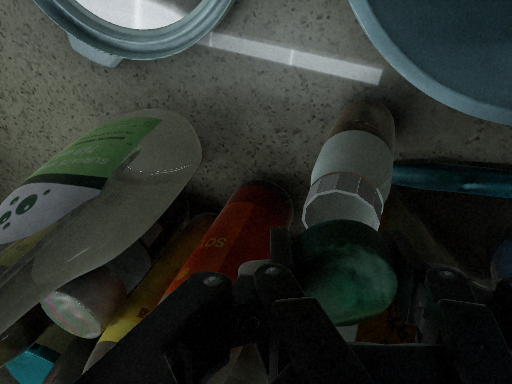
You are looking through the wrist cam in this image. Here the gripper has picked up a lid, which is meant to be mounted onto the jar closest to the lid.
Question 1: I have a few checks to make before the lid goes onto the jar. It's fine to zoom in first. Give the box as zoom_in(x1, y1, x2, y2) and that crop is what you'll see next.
zoom_in(240, 130, 430, 320)
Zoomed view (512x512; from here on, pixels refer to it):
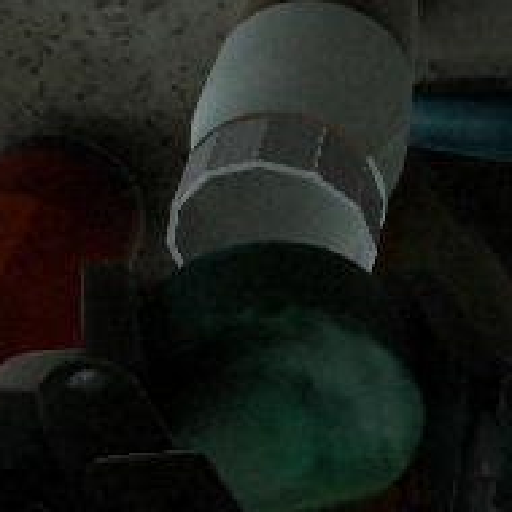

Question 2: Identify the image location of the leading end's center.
(259, 350)

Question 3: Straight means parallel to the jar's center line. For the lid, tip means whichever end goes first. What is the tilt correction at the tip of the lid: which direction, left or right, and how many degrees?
Right, 17°

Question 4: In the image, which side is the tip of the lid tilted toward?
Left

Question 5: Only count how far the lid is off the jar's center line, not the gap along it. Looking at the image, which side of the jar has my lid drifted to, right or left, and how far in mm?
Right, 2.7 mm

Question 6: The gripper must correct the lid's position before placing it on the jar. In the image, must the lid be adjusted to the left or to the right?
To the left

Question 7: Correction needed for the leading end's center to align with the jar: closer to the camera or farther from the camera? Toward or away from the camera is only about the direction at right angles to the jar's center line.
Farther

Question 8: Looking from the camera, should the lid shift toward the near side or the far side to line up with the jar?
Far side

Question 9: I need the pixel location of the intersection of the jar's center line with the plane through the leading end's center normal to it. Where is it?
(239, 357)

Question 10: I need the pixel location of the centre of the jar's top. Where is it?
(267, 247)

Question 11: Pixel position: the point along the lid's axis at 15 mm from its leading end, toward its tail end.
(275, 422)

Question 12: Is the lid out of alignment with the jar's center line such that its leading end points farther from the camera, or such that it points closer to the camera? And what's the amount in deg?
Farther, 6°

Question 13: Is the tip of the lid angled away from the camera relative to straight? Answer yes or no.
yes

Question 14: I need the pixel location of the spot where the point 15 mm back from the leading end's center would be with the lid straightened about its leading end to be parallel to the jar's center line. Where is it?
(242, 424)

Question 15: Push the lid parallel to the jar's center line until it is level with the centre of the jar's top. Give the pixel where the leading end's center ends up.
(285, 239)

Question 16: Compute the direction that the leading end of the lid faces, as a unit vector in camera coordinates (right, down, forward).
[0.02, -0.52, 0.85]
